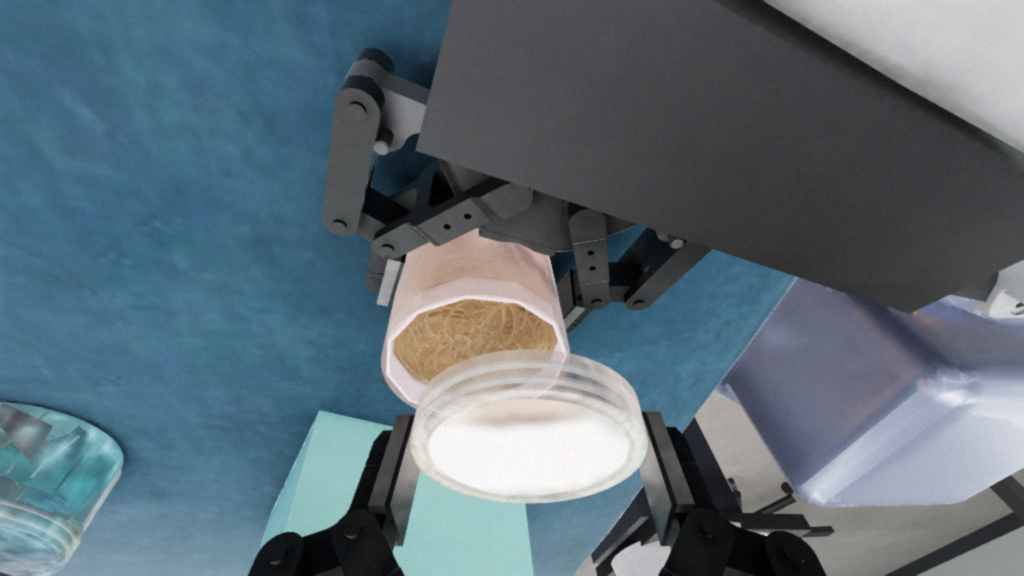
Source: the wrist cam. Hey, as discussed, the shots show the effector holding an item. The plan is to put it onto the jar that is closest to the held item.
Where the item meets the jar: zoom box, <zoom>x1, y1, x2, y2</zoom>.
<zoom>180, 66, 690, 576</zoom>
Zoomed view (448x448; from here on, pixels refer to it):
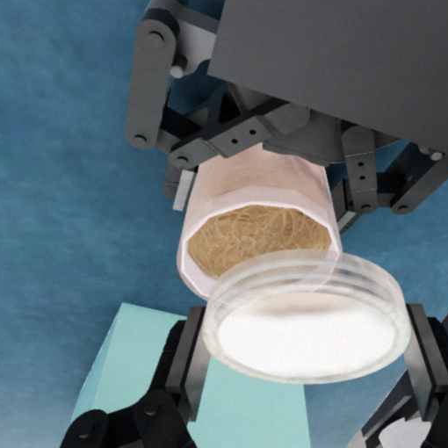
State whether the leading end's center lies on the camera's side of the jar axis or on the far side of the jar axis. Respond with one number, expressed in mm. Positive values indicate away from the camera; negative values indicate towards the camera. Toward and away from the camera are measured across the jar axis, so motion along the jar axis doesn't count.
4.3
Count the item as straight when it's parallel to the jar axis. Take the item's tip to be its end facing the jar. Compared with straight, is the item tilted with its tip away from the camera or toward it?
It's tilted with its tip toward the camera.
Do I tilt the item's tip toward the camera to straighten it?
No.
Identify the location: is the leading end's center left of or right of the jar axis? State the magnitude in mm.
Right, 19.0 mm
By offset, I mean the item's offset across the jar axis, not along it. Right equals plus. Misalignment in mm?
19.0 mm
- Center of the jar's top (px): (258, 262)
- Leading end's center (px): (305, 310)
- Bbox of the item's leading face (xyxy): [208, 248, 403, 353]
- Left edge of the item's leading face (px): (209, 311)
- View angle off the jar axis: 49°
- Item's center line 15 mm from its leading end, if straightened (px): (309, 343)
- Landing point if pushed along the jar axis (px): (298, 264)
